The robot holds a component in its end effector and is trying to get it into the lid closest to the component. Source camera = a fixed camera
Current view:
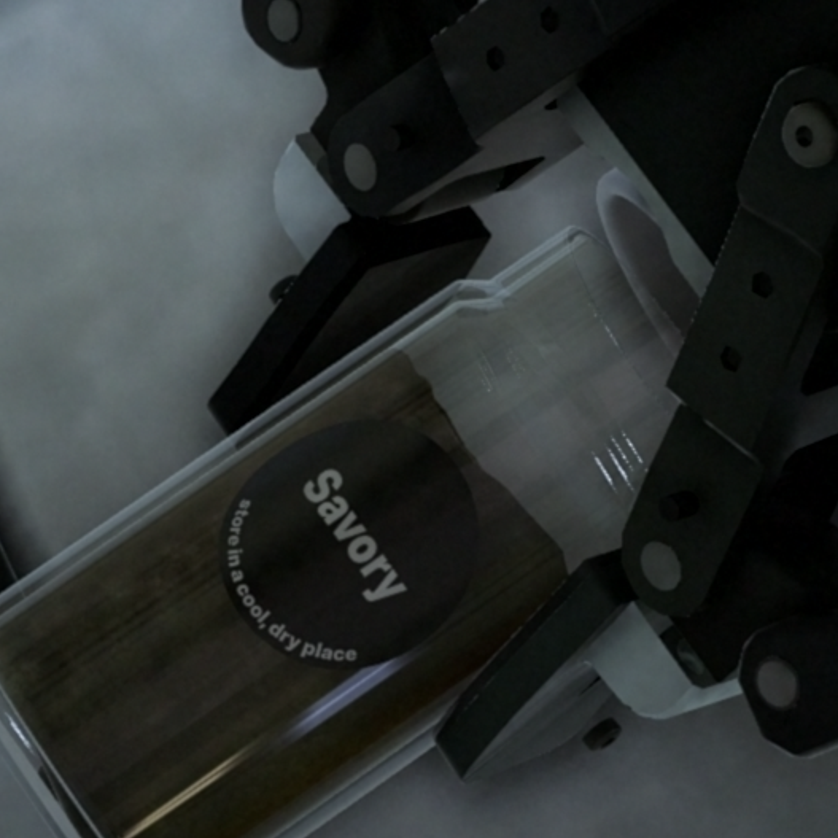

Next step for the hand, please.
It's lined up and straight, so push it straight in.
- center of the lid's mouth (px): (700, 336)
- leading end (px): (662, 360)
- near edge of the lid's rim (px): (730, 317)
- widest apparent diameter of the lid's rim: 335 px
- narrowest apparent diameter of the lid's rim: 66 px
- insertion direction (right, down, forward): [0.83, -0.55, 0.11]
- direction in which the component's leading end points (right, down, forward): [0.82, -0.56, 0.11]
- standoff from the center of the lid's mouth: 5.5 mm
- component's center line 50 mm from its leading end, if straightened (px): (311, 594)
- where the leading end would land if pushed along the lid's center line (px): (700, 334)
